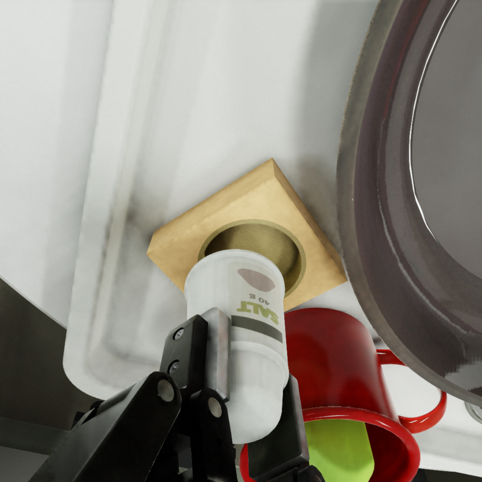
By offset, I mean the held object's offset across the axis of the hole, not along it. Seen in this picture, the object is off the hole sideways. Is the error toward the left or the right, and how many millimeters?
Toward the left, 8.2 mm
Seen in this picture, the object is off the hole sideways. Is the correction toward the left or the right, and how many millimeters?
Toward the right, 8.2 mm
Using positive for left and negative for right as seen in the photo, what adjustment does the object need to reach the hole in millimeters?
-8.2 mm
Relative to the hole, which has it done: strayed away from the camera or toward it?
toward
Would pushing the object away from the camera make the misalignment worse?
No
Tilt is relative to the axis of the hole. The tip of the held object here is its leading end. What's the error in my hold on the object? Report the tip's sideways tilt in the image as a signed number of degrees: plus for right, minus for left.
-3°
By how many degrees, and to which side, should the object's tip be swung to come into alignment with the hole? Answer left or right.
3 degrees, right
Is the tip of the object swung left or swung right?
It's swung left.
